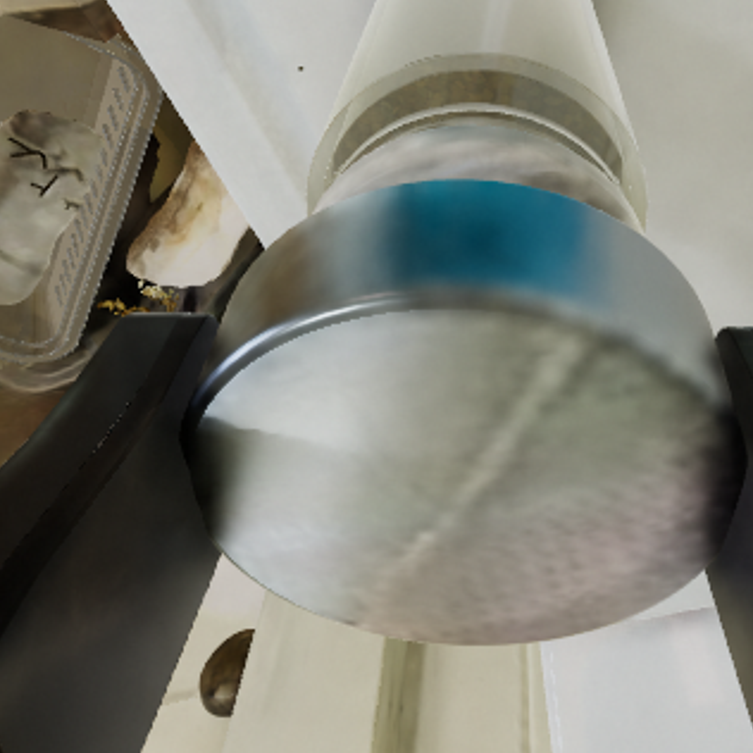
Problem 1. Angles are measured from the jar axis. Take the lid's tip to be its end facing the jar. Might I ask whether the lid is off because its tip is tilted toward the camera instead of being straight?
Yes

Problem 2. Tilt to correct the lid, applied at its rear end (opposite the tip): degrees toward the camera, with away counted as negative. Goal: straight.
4°

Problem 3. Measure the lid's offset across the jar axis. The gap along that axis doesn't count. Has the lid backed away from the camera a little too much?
No

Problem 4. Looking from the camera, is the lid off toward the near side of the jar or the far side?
Near side
